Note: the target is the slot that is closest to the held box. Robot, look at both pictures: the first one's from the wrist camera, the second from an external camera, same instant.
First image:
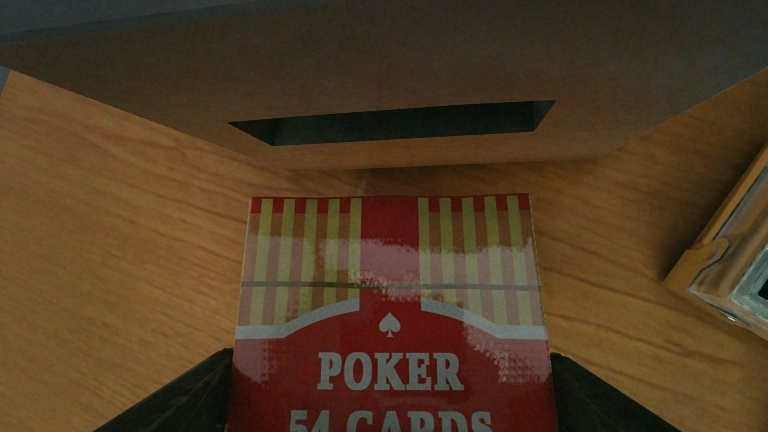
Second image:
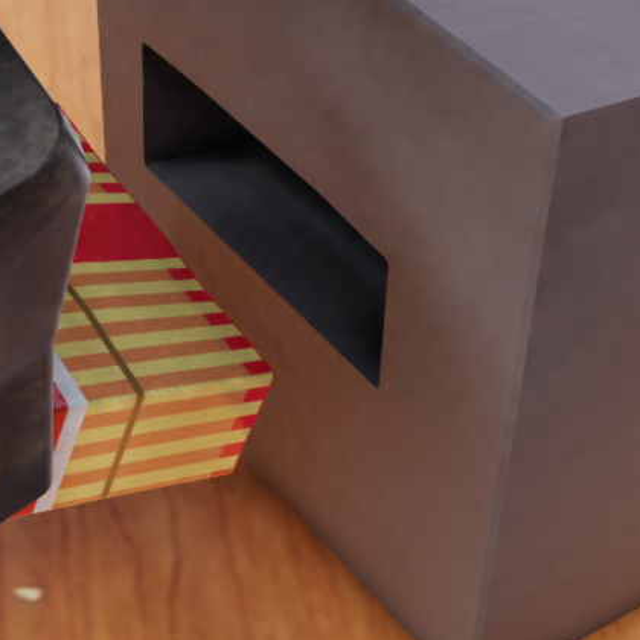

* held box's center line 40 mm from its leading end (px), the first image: [389, 374]
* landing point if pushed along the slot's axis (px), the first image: [388, 136]
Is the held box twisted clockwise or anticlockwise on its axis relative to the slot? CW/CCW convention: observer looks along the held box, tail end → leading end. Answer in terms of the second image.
clockwise
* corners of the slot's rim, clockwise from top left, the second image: [140, 34], [389, 255], [378, 390], [144, 165]
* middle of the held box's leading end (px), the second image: [144, 280]
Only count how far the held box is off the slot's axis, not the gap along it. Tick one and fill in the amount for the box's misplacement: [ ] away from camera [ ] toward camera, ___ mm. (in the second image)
Away from camera, 7 mm
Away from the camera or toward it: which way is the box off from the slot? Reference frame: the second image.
away
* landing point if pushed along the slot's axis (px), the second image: [249, 249]
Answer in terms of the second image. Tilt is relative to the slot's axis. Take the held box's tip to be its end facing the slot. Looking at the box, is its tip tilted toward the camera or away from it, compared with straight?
away
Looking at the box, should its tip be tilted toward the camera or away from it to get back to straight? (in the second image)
toward
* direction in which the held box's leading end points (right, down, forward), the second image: [0.61, -0.15, 0.78]
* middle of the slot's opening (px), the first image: [387, 126]
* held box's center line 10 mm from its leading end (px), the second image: [84, 285]
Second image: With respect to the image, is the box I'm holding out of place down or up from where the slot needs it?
down
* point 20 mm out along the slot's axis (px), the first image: [388, 211]
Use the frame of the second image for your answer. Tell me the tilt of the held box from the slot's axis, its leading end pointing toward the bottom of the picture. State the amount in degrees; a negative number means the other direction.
10.1
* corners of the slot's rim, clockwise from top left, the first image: [221, 121], [559, 97], [533, 131], [273, 146]
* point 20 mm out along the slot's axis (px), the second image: [136, 238]
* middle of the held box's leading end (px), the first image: [389, 207]
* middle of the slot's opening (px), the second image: [255, 206]
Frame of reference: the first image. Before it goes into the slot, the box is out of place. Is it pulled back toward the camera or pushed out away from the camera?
Pushed out
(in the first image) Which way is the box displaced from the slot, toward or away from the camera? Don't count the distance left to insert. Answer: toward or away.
away
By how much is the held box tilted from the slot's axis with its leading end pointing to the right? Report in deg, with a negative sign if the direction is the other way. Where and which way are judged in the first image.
0.5
